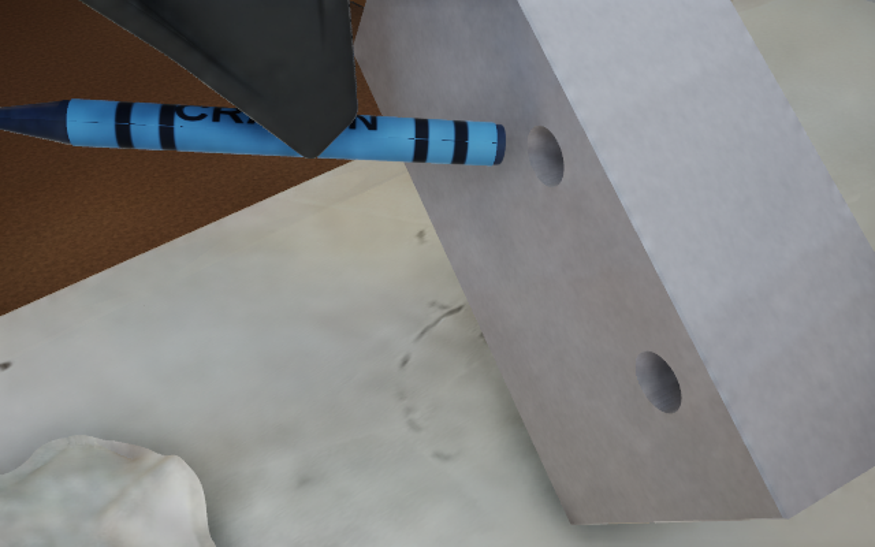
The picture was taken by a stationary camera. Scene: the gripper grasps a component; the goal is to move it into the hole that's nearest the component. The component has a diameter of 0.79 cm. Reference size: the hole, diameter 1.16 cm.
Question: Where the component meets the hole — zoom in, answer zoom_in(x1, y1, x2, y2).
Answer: zoom_in(260, 0, 580, 320)
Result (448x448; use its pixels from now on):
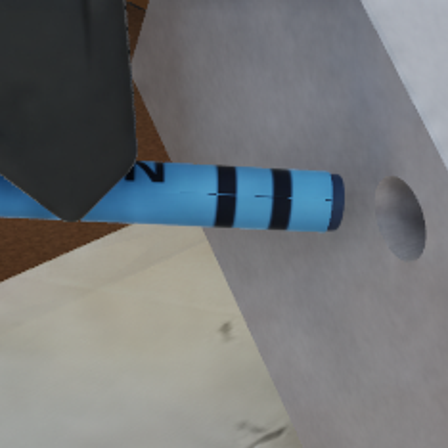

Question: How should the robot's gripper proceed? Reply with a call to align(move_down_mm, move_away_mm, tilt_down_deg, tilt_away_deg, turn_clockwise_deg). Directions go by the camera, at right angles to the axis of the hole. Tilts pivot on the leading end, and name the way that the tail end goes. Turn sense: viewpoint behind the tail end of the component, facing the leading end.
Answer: align(4.4, -2.8, 20, -15, 0)

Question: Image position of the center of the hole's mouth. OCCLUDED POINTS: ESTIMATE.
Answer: (399, 219)

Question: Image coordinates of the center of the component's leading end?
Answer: (339, 202)

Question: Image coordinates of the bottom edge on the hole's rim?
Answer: (412, 261)

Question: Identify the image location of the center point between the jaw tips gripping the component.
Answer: (107, 174)

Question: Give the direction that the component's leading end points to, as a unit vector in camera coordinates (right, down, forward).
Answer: [0.99, 0.03, 0.14]

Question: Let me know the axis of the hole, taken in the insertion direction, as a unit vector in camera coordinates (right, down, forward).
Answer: [0.87, -0.33, 0.36]

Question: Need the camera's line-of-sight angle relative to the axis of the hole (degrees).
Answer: 59

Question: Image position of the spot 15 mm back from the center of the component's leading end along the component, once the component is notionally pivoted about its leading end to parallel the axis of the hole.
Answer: (238, 234)

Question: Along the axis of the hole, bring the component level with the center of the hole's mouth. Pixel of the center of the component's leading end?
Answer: (379, 190)
